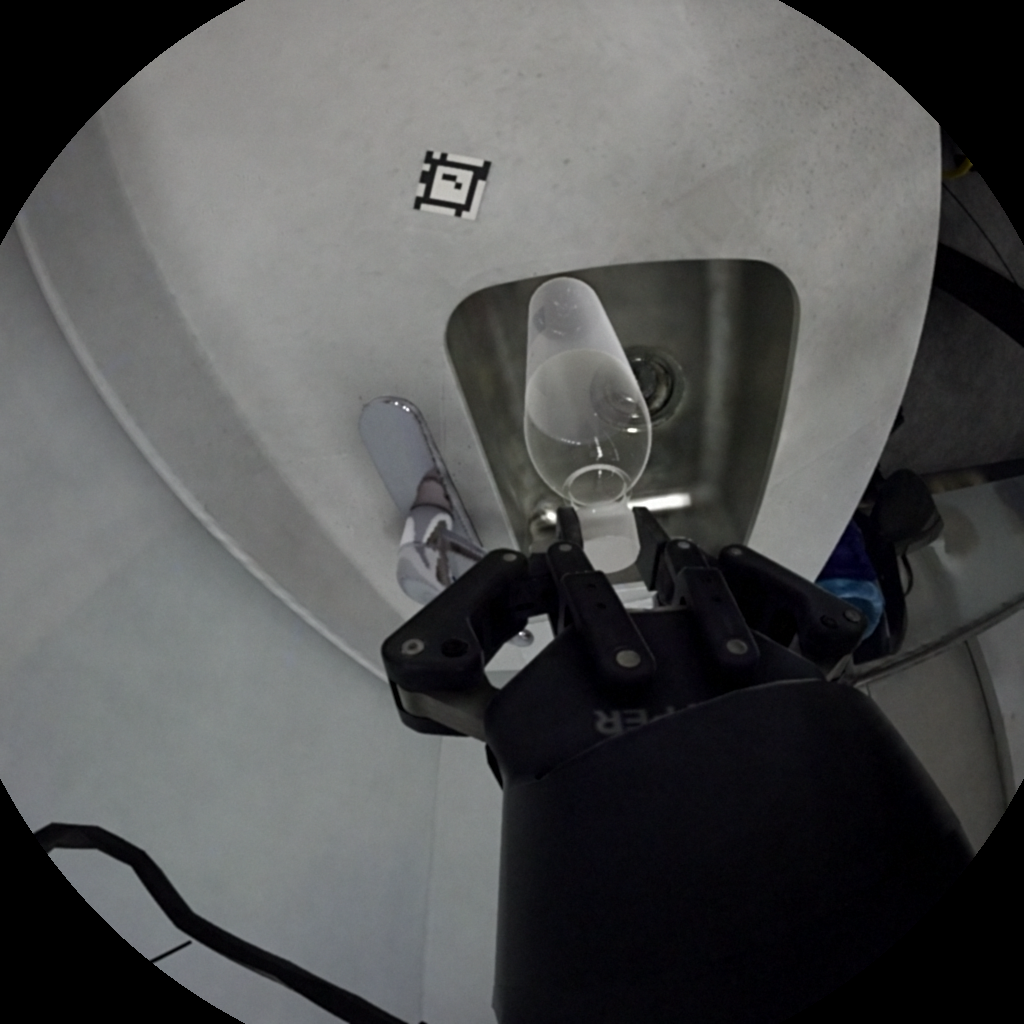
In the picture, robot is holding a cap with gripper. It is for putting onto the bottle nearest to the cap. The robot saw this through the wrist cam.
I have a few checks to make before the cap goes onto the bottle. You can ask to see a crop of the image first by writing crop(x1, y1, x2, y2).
crop(520, 440, 650, 570)
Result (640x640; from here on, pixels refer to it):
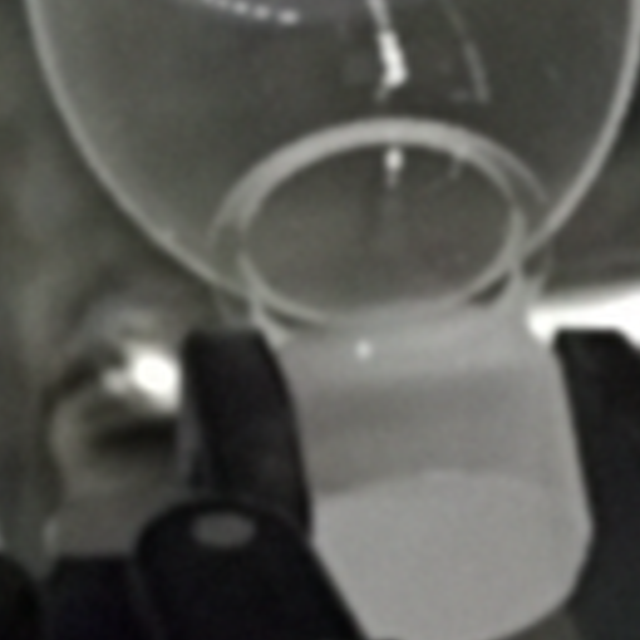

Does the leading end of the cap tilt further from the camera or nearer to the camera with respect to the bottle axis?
nearer

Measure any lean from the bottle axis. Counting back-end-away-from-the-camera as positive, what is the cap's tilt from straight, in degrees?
4.6 degrees

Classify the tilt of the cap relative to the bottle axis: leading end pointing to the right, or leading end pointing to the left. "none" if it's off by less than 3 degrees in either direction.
none
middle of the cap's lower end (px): (401, 406)
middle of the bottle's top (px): (383, 266)
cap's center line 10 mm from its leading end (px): (413, 499)
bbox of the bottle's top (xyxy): [210, 134, 553, 381]
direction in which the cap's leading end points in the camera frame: [0.02, -0.79, 0.62]
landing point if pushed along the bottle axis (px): (381, 266)
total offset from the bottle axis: 0 mm
